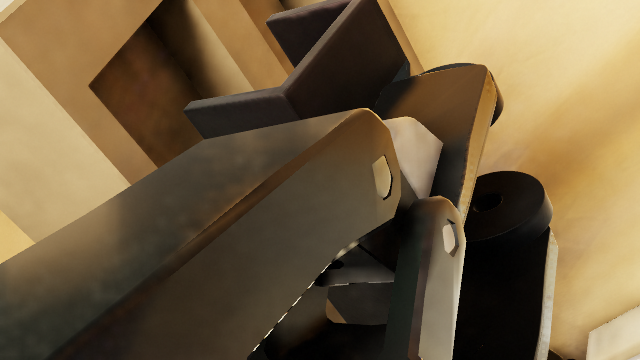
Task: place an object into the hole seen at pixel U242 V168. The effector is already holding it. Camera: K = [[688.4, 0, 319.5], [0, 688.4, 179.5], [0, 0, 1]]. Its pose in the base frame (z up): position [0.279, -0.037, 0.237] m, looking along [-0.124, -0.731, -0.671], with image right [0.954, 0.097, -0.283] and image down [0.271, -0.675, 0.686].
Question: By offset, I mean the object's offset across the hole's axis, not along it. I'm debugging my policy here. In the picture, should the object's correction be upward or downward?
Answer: Upward
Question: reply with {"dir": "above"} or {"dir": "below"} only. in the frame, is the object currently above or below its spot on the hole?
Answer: {"dir": "below"}
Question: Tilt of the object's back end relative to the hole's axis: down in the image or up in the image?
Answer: Down
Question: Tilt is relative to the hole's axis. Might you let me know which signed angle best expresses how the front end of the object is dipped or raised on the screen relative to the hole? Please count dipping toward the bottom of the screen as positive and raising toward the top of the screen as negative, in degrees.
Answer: -7.6°
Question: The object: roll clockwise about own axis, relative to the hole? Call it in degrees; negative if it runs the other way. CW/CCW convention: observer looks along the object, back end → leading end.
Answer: +0.9
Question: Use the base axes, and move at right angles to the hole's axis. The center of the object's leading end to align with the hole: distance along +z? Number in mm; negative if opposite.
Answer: +11.4
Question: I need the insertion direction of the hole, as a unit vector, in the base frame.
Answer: [-0.81, -0.59, 0.00]
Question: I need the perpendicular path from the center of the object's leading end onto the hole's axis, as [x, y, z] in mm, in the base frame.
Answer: [-9.7, 13.4, 11.4]
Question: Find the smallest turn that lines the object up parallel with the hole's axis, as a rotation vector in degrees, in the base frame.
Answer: [-8, 11, -1]
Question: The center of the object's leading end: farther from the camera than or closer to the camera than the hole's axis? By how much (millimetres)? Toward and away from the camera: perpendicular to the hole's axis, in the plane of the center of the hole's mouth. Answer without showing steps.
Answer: Farther, 19.0 mm
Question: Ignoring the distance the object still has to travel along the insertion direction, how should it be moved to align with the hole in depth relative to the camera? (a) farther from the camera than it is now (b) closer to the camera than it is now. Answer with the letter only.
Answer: b
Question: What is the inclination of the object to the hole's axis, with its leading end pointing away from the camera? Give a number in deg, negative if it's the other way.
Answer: +12.0
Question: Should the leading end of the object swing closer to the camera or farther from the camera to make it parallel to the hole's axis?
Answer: Closer
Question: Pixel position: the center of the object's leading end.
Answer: (311, 180)
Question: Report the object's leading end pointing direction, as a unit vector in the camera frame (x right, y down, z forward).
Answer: [-0.73, 0.02, 0.69]
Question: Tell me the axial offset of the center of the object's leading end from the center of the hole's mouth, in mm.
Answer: 5.6 mm
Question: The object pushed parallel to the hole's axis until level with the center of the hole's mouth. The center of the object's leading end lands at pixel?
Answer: (293, 184)
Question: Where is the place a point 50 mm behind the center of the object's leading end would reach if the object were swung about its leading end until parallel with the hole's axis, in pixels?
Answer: (503, 138)
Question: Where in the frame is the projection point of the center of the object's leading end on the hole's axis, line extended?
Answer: (261, 163)
